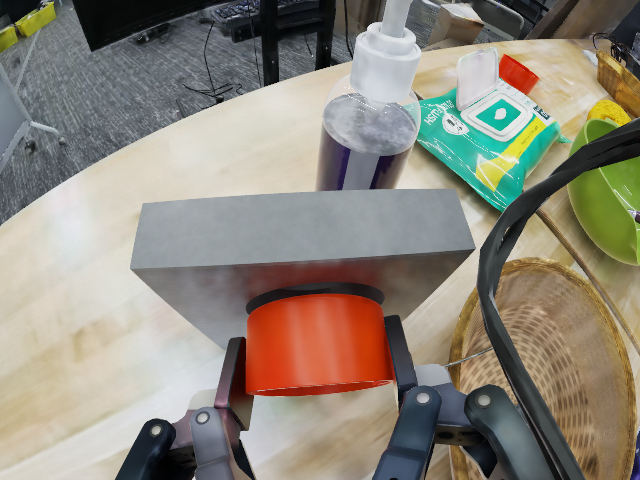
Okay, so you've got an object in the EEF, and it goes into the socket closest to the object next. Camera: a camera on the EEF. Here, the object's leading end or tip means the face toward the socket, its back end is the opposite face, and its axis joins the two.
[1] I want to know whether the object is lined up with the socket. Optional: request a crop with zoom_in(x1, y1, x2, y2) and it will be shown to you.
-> zoom_in(190, 160, 460, 430)
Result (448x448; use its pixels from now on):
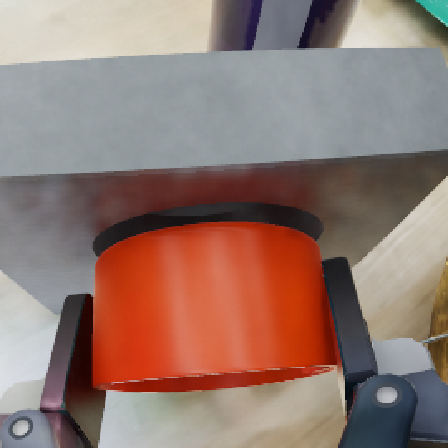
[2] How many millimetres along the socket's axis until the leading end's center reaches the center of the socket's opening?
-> 3.5 mm
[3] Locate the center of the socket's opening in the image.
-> (208,245)
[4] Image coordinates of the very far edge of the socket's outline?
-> (210,273)
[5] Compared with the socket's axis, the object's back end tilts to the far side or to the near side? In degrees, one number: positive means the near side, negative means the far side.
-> 1.4
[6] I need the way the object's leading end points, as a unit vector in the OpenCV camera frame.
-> [-0.08, -0.86, 0.50]
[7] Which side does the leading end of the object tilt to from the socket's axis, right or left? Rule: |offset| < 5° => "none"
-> none
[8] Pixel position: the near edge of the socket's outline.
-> (205,203)
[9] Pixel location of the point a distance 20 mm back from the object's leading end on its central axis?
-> (213,332)
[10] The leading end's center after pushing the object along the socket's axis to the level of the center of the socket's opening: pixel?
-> (206,246)
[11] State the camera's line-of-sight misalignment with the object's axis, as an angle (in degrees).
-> 73.1
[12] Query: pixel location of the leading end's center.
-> (207,258)
